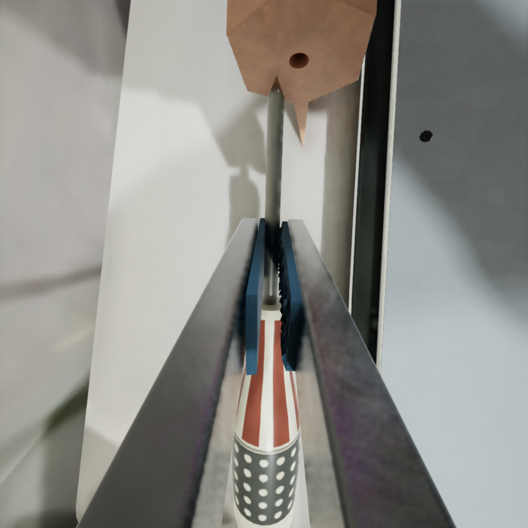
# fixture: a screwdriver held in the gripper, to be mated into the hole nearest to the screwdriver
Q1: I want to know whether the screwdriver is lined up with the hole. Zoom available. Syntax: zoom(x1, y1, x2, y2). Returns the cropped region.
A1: zoom(190, 30, 360, 200)
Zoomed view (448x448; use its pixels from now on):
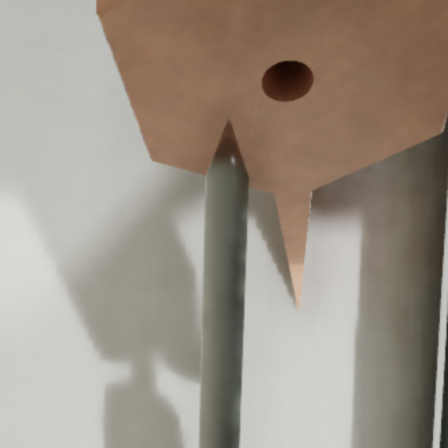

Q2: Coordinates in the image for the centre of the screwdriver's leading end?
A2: (229, 116)

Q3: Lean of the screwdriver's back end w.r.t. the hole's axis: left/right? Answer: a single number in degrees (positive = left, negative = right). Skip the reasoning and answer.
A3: 1

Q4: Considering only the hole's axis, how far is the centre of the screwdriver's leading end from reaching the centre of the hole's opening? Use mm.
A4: 4.3 mm

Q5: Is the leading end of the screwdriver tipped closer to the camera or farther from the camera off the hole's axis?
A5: Closer

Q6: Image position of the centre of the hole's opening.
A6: (287, 81)

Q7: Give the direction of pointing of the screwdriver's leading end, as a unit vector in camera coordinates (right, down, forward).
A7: [0.03, -0.98, -0.19]

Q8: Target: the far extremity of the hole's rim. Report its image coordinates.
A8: (285, 102)

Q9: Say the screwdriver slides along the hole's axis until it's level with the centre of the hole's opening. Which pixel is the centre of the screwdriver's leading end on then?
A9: (230, 81)

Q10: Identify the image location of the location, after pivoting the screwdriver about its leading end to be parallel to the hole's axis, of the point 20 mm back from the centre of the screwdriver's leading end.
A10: (223, 278)

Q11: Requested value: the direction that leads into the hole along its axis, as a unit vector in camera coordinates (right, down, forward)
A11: [0.03, -1.00, -0.03]

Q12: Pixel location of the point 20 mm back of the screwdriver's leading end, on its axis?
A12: (223, 289)

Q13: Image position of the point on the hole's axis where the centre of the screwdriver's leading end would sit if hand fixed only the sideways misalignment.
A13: (286, 117)
